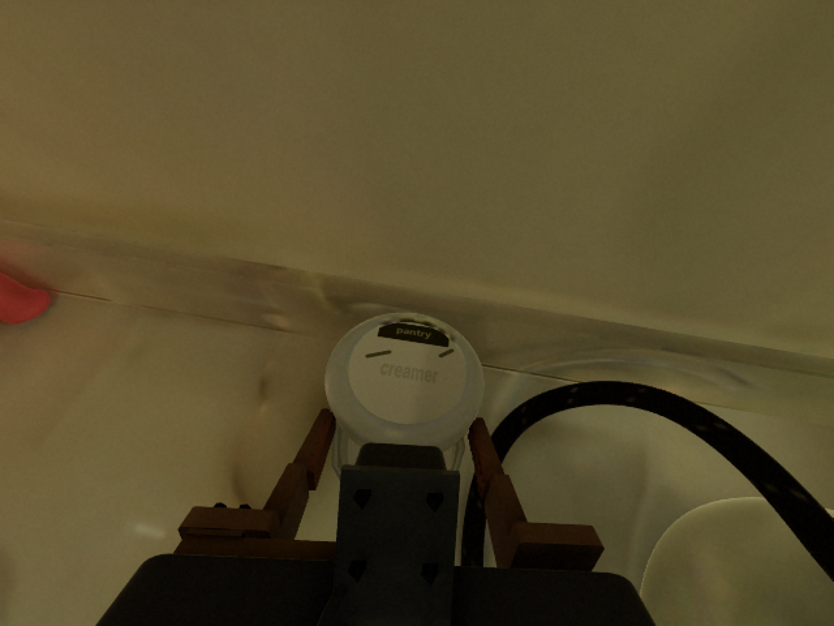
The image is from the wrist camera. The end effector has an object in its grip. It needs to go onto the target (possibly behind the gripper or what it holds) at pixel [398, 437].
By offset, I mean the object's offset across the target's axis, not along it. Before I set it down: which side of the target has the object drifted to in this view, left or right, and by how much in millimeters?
Right, 3 millimeters
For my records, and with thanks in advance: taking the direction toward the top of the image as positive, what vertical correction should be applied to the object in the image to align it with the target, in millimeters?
-28 mm
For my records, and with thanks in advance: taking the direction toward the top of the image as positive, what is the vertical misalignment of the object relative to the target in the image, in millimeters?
+28 mm
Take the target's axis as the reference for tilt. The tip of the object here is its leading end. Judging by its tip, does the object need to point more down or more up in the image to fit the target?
up
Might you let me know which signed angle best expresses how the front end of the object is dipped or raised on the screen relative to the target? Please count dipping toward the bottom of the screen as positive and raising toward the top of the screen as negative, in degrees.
+11°
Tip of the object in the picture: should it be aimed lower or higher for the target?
higher
